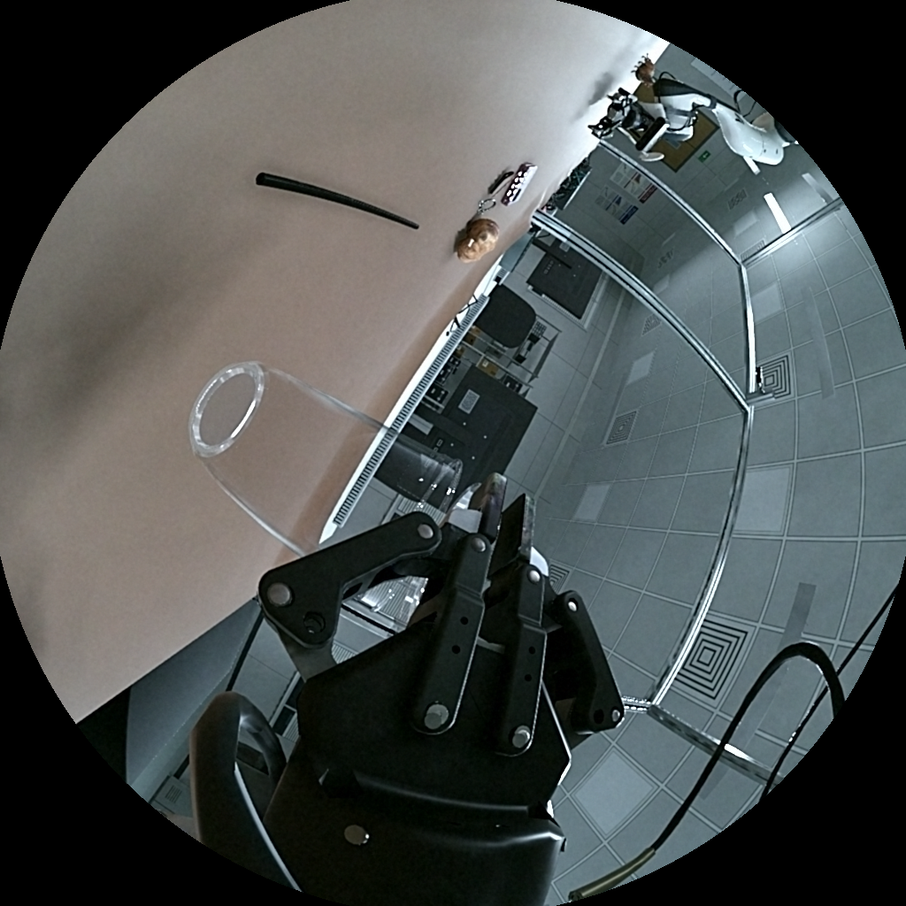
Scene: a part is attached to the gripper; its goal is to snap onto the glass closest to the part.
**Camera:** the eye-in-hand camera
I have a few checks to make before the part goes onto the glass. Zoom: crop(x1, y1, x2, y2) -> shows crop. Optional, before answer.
crop(230, 350, 570, 690)
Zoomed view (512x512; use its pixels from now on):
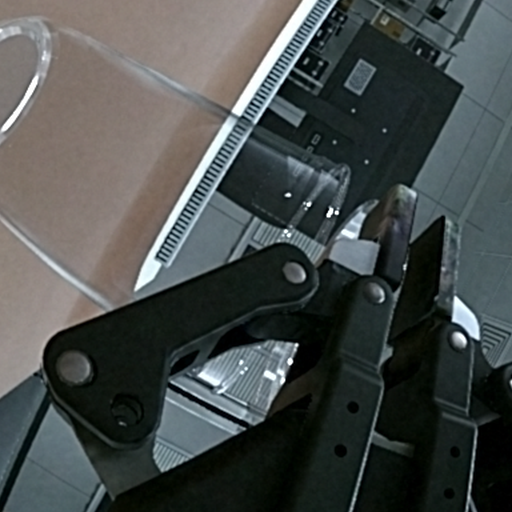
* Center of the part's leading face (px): (308, 315)
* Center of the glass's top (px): (279, 279)
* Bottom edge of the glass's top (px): (215, 390)
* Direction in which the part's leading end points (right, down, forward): [-0.86, -0.50, -0.09]
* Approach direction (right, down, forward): [-0.85, -0.52, -0.10]
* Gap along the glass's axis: 16.4 mm
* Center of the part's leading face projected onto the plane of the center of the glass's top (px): (270, 294)
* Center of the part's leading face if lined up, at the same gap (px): (317, 300)
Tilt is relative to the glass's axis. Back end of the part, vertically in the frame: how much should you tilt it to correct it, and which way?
2°, down
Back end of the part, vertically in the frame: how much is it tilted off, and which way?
2°, up
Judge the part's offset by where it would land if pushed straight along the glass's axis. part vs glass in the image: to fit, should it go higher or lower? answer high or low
high
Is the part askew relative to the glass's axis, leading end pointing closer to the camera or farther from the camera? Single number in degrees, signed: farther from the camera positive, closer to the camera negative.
+1
